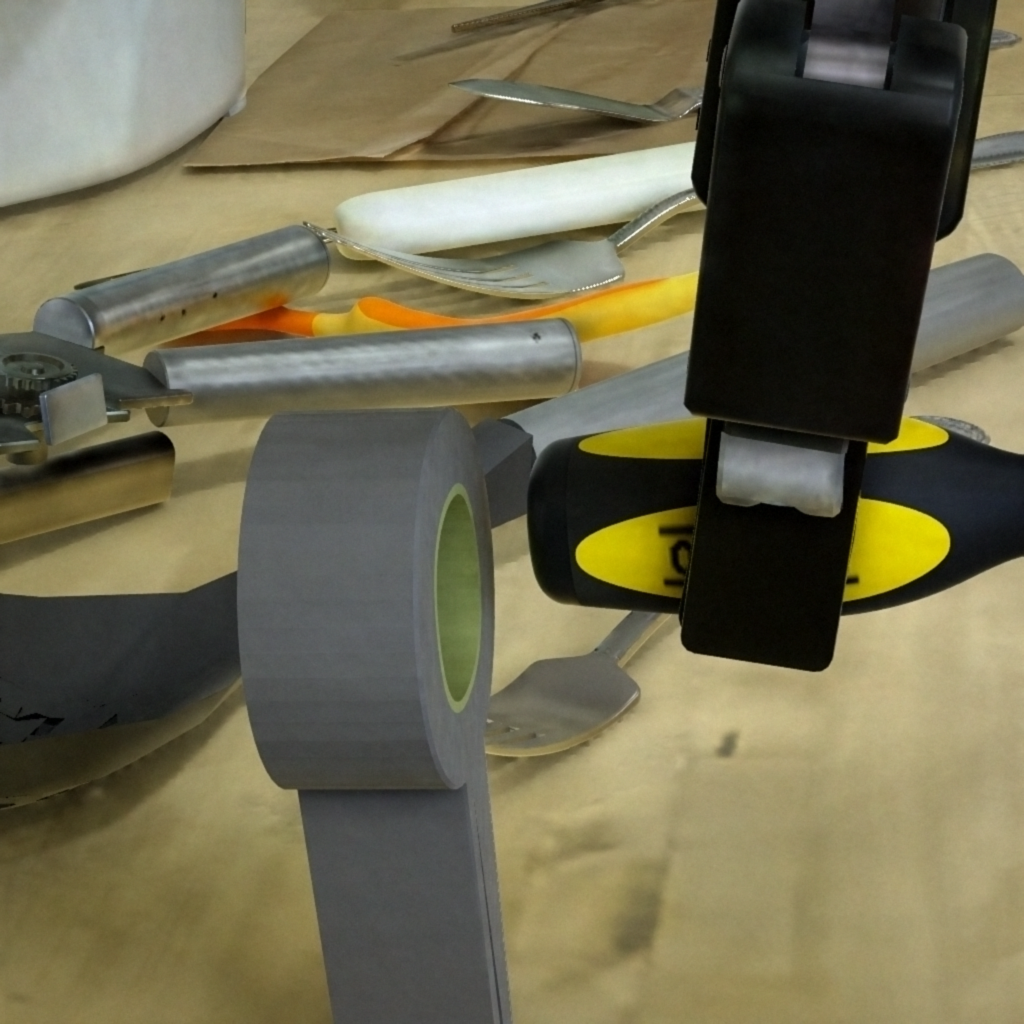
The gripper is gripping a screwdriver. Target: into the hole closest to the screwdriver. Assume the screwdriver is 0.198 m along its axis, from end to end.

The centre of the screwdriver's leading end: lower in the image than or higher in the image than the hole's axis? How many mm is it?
Higher, 10.4 mm

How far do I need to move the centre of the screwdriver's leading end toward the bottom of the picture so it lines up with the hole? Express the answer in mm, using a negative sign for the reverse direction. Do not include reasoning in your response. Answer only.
10.4

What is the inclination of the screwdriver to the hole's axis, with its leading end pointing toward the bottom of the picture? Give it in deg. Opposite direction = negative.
1

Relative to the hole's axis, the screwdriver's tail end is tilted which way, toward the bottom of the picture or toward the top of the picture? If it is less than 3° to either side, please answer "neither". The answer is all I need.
neither

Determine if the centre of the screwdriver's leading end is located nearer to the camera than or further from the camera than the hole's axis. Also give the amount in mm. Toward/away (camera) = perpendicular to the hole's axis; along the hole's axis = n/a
Further, 8.5 mm

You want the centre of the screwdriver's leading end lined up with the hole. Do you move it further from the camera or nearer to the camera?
Nearer
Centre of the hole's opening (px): (458,597)
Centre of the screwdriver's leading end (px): (531,522)
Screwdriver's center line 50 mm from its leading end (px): (883,510)
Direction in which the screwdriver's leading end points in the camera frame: [-0.98, 0.04, 0.19]
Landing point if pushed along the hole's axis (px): (469,523)
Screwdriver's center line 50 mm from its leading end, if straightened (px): (883,516)
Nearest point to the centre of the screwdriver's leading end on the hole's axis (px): (521,596)
